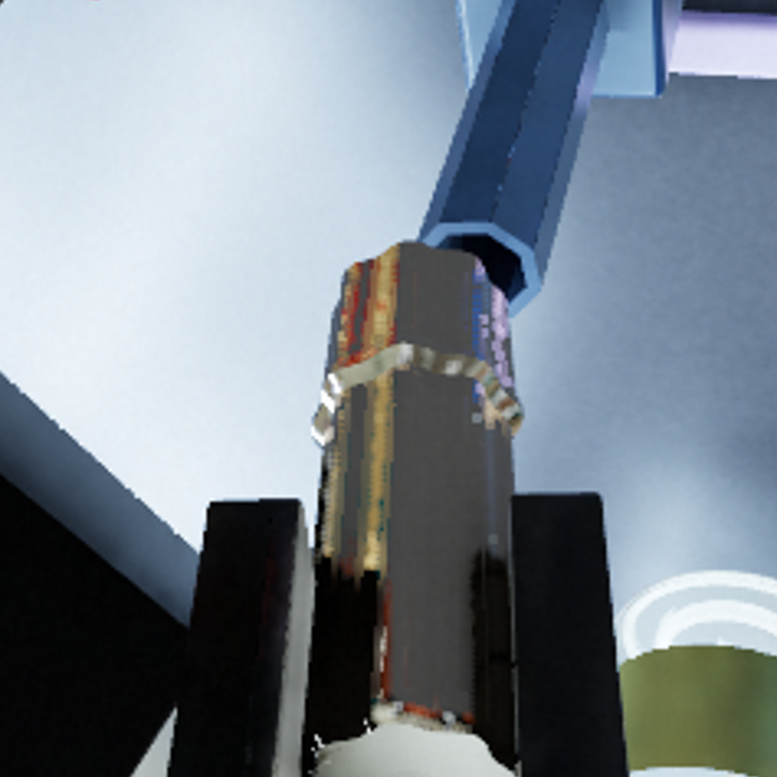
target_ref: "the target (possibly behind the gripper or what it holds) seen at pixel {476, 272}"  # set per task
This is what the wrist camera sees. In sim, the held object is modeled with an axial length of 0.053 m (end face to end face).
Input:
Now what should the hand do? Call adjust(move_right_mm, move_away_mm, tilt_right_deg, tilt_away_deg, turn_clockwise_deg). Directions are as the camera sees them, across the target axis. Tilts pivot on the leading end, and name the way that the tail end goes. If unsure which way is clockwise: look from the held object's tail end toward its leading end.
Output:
adjust(4.1, 1.6, -11, 7, 0)

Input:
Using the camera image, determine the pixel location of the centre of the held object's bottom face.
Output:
x=418, y=312

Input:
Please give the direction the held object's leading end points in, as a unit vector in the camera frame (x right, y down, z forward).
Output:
[0.01, -0.68, 0.74]

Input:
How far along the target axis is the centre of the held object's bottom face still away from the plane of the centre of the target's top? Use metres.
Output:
0.0097 m

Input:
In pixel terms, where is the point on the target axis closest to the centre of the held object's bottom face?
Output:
x=456, y=337

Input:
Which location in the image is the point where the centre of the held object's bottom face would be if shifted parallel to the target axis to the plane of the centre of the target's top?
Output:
x=440, y=247
